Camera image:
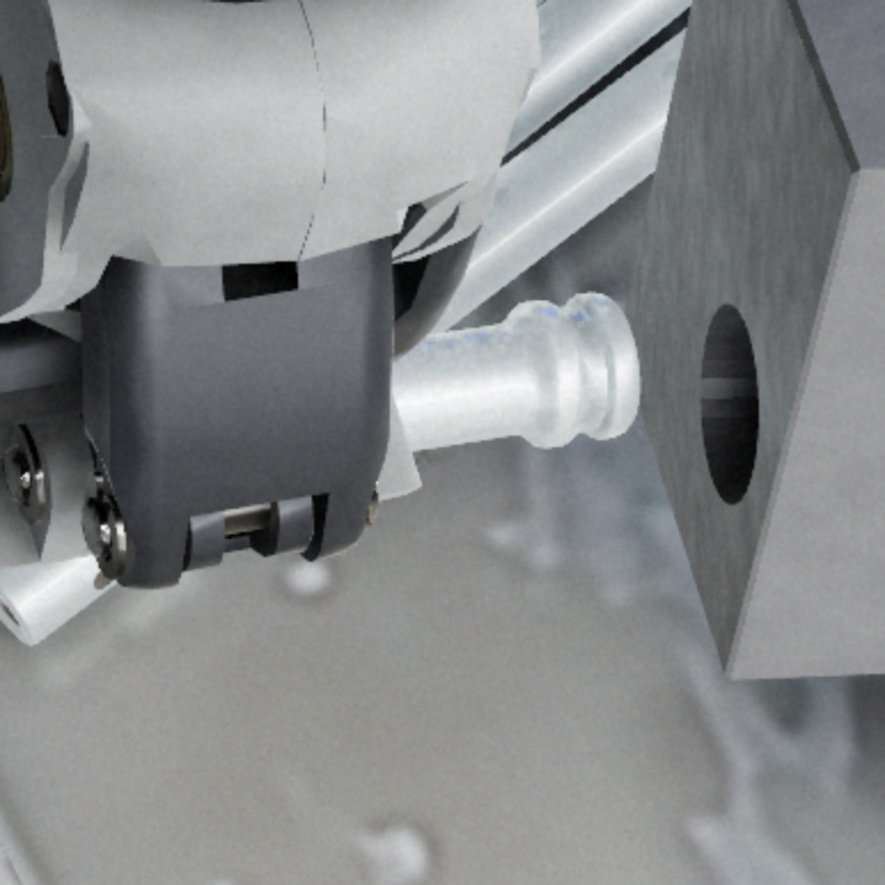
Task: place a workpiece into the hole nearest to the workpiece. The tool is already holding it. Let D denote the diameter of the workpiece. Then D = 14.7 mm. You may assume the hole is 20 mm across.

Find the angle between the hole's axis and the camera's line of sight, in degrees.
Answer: 73 deg
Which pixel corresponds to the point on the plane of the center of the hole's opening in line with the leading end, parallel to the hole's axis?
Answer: (700, 361)
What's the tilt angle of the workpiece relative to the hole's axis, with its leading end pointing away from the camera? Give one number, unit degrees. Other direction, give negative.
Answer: 6
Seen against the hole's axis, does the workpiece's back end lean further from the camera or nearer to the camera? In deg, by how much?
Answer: nearer, 6 deg
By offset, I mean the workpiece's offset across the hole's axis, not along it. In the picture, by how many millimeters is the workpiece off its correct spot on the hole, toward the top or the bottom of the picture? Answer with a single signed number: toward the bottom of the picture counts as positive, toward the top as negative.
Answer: -4.4 mm
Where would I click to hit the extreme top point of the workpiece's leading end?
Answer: (603, 290)
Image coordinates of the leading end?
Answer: (613, 363)
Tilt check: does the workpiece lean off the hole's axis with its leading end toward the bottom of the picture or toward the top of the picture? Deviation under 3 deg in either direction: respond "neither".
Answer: up
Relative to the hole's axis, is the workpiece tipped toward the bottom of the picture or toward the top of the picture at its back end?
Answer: down
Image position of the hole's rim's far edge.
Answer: (700, 404)
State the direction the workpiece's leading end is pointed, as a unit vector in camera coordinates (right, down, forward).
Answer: [0.92, -0.16, 0.36]
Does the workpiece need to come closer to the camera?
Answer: Yes.
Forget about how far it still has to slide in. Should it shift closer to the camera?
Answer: Yes
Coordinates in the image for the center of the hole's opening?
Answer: (729, 404)
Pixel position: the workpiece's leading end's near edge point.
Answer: (641, 361)
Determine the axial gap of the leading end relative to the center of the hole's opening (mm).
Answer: 9.1 mm
